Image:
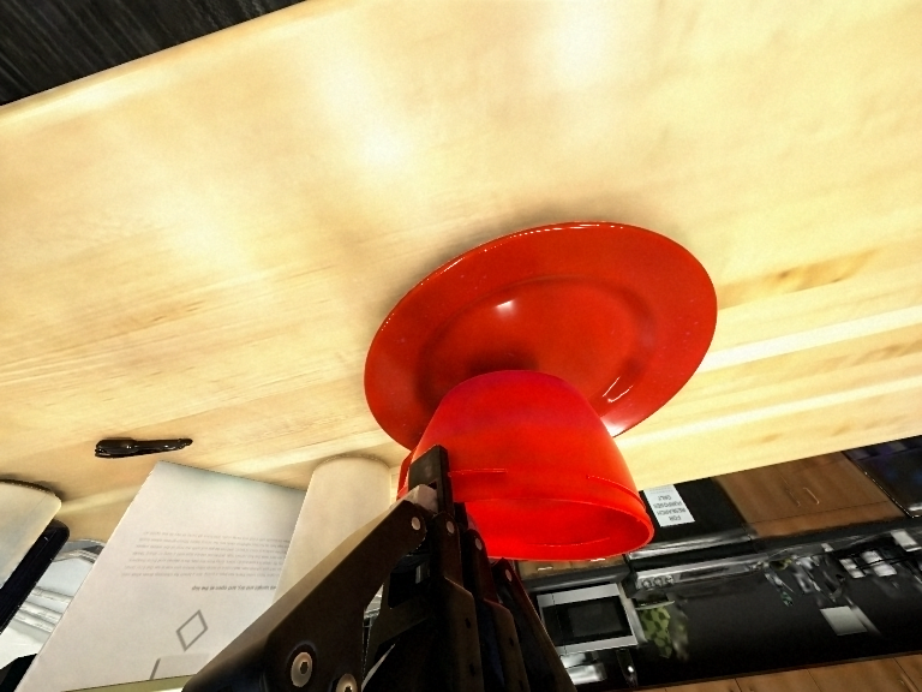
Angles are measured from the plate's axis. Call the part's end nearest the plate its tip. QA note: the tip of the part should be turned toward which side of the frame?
Left

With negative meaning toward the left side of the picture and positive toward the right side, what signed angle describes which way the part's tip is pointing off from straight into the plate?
+10.2°

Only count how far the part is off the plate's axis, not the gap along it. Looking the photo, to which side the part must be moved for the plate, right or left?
Right

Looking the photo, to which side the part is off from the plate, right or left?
Left
